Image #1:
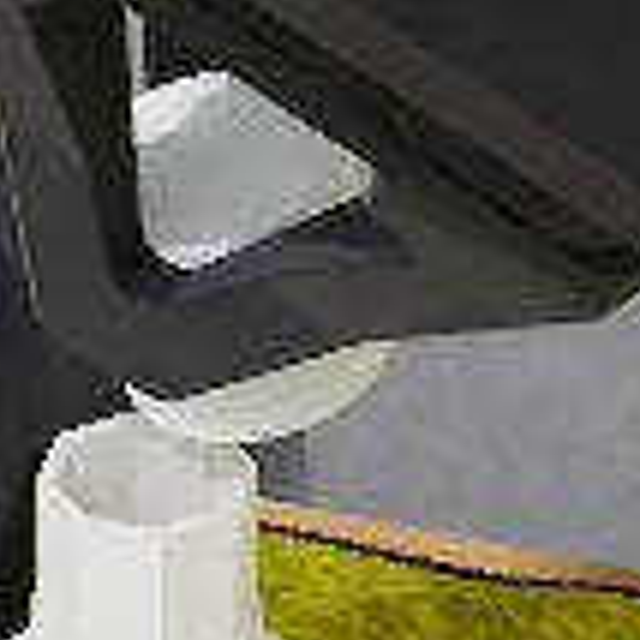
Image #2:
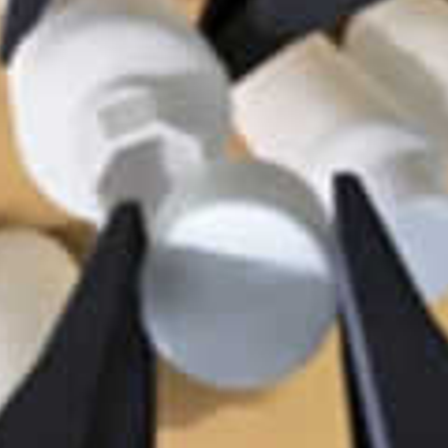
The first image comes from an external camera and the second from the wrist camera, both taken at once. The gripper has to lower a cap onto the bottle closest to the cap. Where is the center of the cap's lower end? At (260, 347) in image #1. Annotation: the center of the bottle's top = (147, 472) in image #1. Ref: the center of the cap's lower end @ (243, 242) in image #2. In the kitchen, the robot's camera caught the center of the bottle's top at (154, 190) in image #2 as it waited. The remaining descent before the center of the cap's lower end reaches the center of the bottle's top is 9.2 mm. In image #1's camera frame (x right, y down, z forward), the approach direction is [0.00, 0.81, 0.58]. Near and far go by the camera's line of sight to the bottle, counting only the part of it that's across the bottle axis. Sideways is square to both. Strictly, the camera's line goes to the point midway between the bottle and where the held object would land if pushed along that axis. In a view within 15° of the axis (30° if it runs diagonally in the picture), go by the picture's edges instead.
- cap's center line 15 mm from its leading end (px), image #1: (223, 224)
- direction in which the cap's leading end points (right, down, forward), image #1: [0.23, 0.70, 0.68]
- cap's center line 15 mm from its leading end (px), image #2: (240, 279)
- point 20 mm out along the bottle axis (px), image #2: (179, 248)
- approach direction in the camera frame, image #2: [-0.25, -0.46, 0.85]
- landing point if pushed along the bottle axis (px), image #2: (229, 216)
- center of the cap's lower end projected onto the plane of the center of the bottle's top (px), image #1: (259, 432)
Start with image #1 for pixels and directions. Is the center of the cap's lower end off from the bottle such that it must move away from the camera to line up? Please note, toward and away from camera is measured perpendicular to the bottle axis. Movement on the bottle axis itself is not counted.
no
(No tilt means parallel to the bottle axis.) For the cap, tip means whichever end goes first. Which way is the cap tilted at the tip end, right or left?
Right
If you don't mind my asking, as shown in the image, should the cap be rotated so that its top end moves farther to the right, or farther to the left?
Its top end should move 13° farther to the right.
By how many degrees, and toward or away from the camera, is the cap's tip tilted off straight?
9 degrees, away from the camera.
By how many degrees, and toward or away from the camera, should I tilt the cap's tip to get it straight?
9 degrees, toward the camera.
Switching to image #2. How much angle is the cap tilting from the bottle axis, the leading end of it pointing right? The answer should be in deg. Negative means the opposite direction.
11
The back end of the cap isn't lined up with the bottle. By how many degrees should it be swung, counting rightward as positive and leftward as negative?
+11°
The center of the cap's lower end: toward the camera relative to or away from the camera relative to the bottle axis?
away
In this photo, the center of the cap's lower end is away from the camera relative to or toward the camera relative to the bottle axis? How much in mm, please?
9.0 mm away
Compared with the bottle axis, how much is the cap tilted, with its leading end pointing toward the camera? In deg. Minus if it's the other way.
-12
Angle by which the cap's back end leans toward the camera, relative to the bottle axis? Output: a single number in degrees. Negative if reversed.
12
